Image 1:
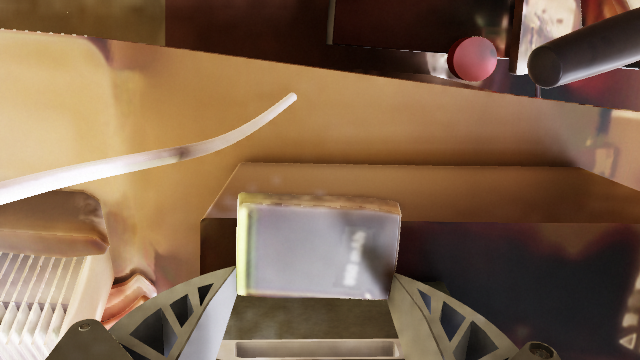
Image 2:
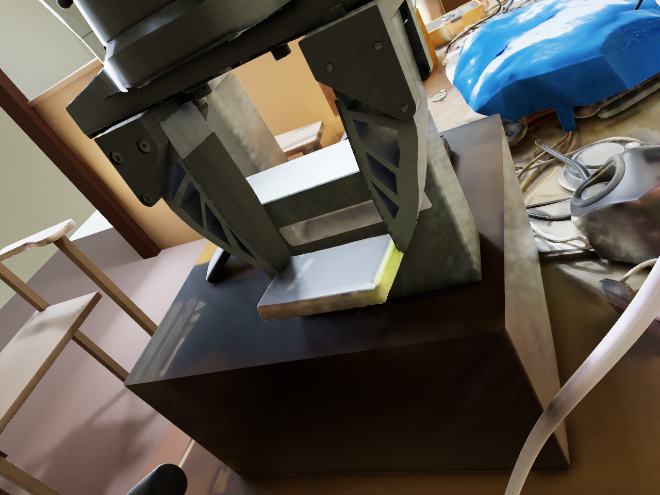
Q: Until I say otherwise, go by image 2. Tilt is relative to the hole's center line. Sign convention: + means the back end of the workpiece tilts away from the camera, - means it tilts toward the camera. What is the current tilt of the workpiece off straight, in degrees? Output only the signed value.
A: -5
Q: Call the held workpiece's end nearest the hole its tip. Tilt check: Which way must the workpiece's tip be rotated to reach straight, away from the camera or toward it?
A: The tip must be rotated 5° toward the camera.
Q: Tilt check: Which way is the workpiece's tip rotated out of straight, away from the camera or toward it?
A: The tip is rotated 5° away from the camera.
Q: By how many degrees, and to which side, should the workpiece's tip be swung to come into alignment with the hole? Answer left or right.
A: 5 degrees, left
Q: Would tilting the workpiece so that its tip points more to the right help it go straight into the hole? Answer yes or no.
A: no
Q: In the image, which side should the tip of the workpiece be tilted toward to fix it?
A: Left
